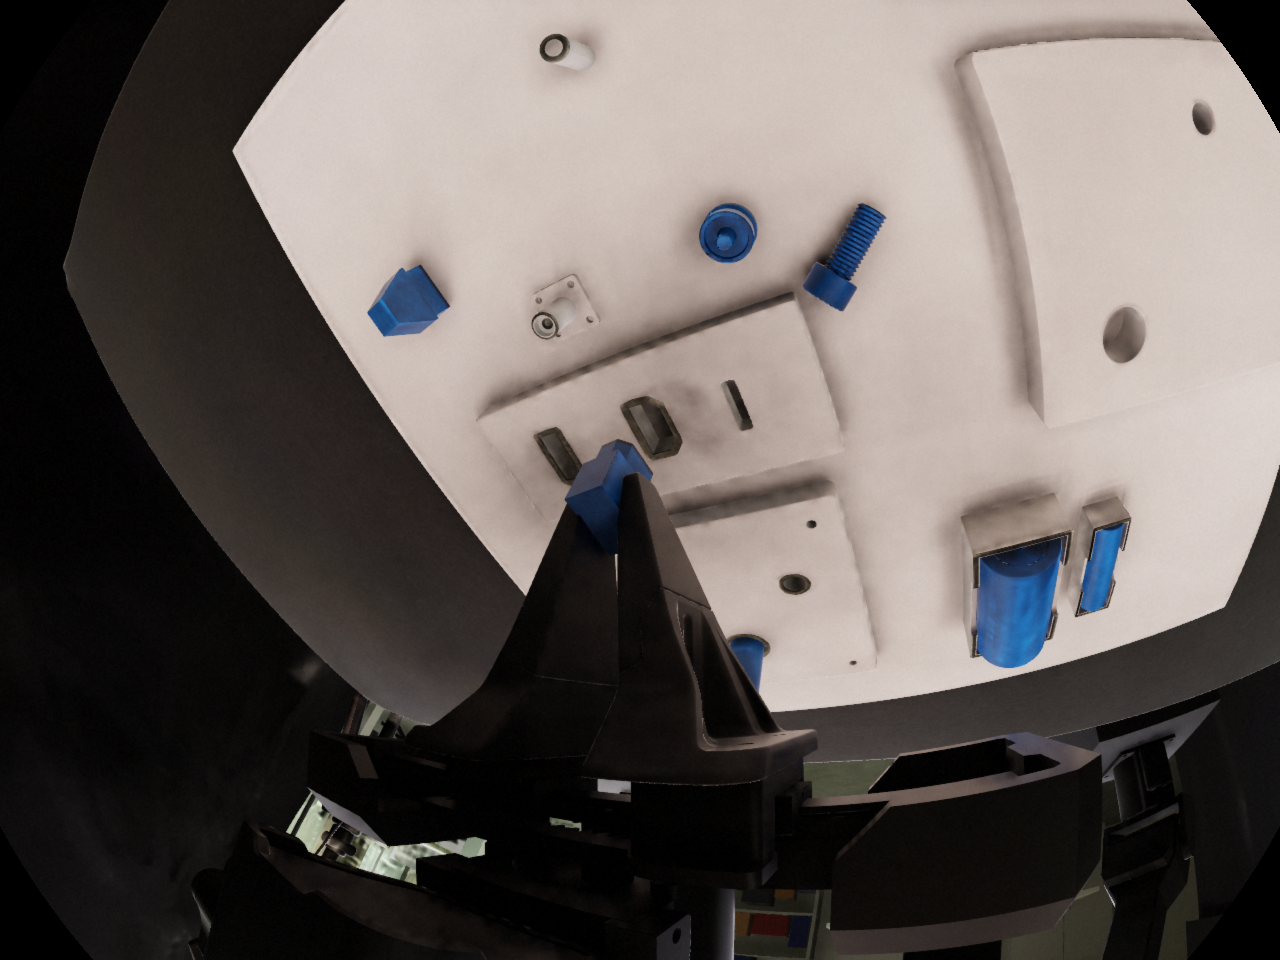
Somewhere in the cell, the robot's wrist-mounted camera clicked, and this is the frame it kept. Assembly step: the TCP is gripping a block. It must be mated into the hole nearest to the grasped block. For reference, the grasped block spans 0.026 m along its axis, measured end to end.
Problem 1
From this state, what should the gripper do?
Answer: Move the block 2.1 mm right and 1.8 mm toward the camera. Then slide it straight in.
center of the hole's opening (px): (654, 428)
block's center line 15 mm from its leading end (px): (616, 496)
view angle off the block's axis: 39°
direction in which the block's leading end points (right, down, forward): [0.23, -0.60, 0.76]
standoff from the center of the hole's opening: 18.6 mm
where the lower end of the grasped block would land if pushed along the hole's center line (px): (646, 429)
